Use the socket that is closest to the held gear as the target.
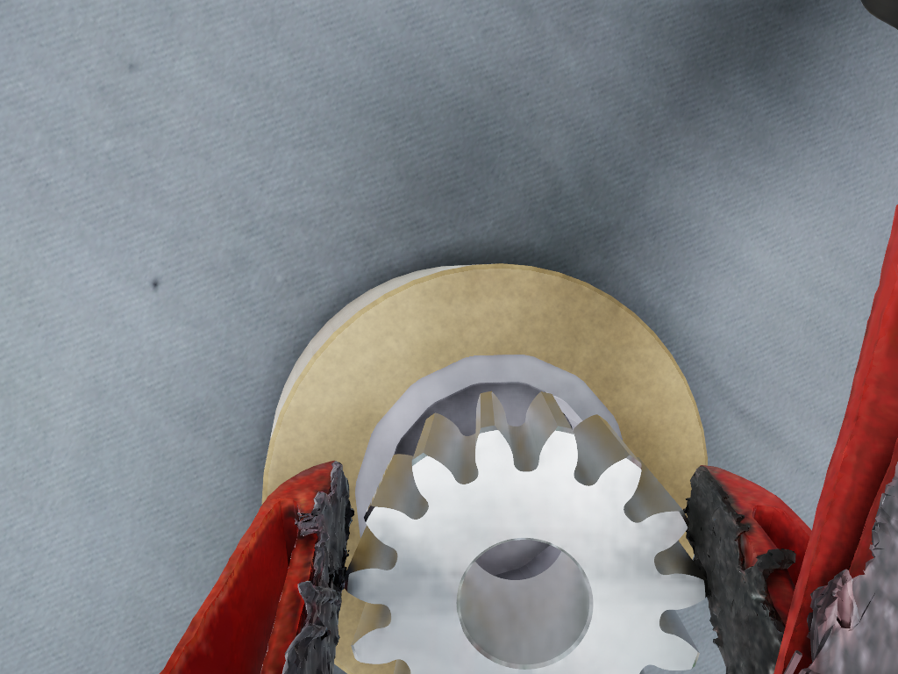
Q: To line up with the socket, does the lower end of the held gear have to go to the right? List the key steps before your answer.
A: Leading end at (514, 529), socket at (498, 494)
Gap along the axis ≈ 29.1 mm
Pushed straight in, it lands at (472, 478)
Its miss has a component of 25.7 px to the left
Scale that way ≈ 5.22 px/mm
Offset = 25.7 / 5.22 = 4.9 mm
So: yes

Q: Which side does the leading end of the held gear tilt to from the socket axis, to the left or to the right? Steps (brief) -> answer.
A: Leading end at (514, 529)
20 mm back along its center line: (522, 585)
If it were straight, that would be at (558, 582)
The difference has a component of 35.0 px to the left
At about 7.8 px/mm, that's 35.0 / 7.8 = 4.5 mm
Its rear end leans asin(4.5 / 20) = 13° that way, so its leading end points to the right
So: right

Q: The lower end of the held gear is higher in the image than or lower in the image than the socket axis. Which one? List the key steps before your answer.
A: Leading end at (514, 529), socket at (498, 494)
Gap along the axis ≈ 29.1 mm
Pushed straight in, it lands at (472, 478)
Its miss has a component of 17.3 px toward the top of the picture
Scale that way ≈ 5.25 px/mm
Offset = 17.3 / 5.25 = 3.3 mm
So: higher

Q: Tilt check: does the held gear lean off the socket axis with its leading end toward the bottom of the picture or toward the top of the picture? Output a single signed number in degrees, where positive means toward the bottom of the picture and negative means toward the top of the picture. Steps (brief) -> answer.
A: Leading end at (514, 529)
20 mm back along its center line: (522, 585)
If it were straight, that would be at (558, 582)
The difference has a component of 1.1 px toward the bottom of the picture
At about 7.85 px/mm, that's 1.1 / 7.85 = 0.1 mm
Its rear end leans asin(0.1 / 20) = 0° that way
So: 0
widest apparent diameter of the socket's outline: 230 px
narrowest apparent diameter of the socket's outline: 215 px
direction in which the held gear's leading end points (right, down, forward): [0.04, -0.09, 1.00]
